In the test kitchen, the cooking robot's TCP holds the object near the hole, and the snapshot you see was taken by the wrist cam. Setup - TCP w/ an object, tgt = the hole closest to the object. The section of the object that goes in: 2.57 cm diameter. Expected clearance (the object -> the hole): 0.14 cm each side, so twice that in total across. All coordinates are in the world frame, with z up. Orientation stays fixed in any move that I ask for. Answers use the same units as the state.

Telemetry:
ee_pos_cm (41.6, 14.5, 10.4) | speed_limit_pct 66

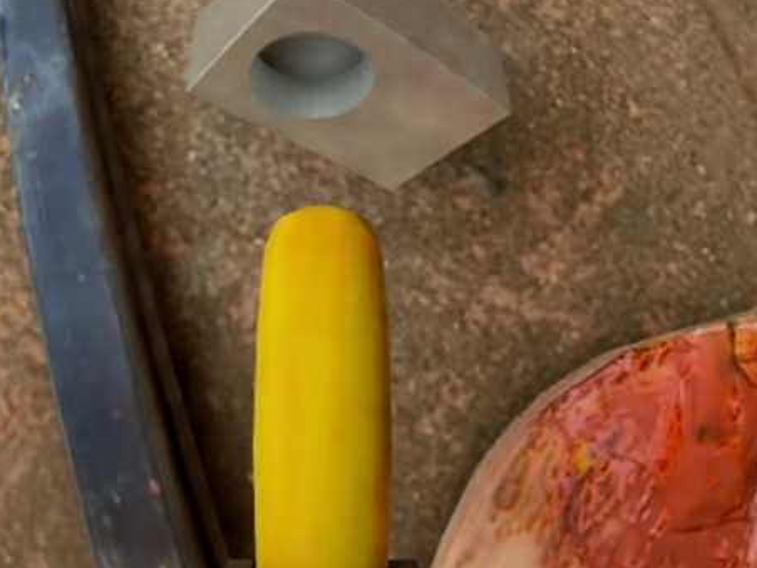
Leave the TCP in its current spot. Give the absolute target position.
(41.6, 14.5, 10.4)

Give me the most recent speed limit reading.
66%
